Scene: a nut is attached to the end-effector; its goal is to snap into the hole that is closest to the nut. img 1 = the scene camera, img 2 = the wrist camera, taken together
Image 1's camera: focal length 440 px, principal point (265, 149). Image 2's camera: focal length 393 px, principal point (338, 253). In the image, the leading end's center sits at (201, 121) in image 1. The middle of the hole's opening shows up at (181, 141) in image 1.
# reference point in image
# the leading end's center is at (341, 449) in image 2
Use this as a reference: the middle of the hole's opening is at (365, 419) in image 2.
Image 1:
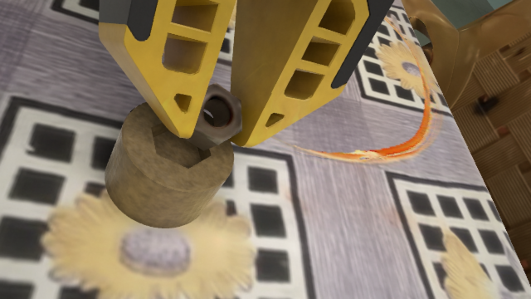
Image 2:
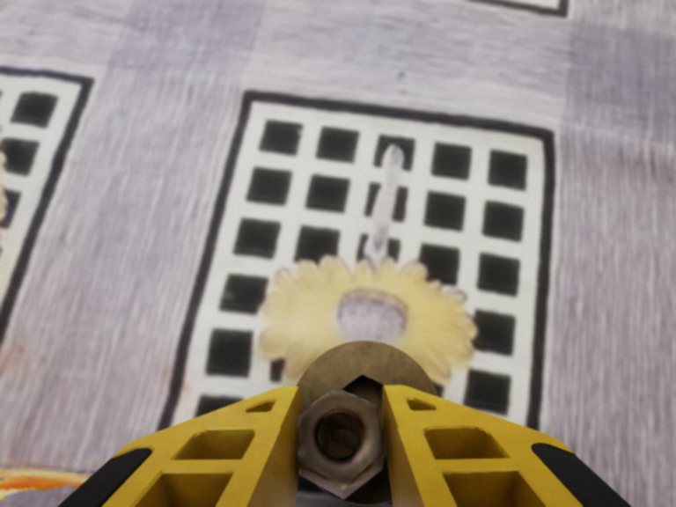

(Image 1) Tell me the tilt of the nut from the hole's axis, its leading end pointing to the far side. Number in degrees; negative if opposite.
23

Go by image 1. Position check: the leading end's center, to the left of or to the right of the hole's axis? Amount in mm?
Right, 2.6 mm

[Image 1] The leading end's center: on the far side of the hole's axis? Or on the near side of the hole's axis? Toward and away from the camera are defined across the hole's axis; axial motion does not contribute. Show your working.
Leading end at (201, 121), hole at (181, 141)
Gap along the axis ≈ 5.1 mm
Pushed straight in, it lands at (196, 130)
Its miss has a component of 16.9 px to the far side
Scale that way ≈ 2.03 px/mm
Offset = 16.9 / 2.03 = 8.3 mm
Answer: Far side
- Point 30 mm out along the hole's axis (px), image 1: (215, 80)
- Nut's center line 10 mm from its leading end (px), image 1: (214, 114)
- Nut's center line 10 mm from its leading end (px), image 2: (340, 437)
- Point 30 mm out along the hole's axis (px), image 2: (375, 447)
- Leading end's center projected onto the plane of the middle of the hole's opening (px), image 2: (341, 444)

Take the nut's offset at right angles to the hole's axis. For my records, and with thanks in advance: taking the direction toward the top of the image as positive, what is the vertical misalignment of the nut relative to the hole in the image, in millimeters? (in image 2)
-5.9 mm

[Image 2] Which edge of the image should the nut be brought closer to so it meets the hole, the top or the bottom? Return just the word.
top
